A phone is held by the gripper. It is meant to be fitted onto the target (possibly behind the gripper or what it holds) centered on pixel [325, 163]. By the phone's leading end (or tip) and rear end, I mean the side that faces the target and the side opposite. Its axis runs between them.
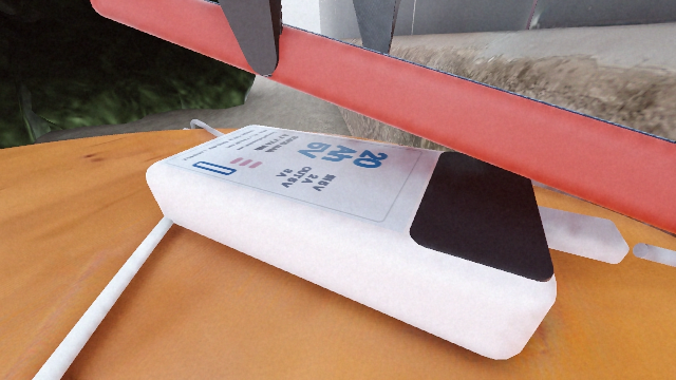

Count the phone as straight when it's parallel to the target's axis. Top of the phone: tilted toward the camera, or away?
Away
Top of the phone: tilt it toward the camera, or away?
Toward
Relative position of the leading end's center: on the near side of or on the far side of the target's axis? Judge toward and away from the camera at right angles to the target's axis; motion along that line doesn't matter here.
Near side
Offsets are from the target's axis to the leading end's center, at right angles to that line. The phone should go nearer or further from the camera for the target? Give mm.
Further, 6.1 mm.
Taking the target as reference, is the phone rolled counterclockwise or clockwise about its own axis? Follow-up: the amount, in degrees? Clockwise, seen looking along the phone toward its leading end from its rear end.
Counterclockwise, 1°
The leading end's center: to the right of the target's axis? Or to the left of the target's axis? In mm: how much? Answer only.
Right, 21.3 mm
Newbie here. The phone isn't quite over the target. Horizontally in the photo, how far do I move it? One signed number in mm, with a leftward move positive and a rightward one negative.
+21.3 mm
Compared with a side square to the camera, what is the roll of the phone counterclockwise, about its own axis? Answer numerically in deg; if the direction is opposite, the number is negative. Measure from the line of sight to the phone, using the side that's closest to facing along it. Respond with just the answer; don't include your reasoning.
-14
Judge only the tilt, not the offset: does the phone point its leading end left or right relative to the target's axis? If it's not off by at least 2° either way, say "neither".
Left
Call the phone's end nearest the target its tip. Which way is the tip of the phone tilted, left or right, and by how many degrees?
Left, 17 degrees
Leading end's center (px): (383, 96)
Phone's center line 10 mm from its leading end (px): (394, 63)
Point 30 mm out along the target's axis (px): (319, 84)
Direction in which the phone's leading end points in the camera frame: [-0.26, 0.83, 0.49]
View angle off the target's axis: 65°
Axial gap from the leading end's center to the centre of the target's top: 26.5 mm
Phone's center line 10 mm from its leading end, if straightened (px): (384, 62)
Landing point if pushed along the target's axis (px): (379, 169)
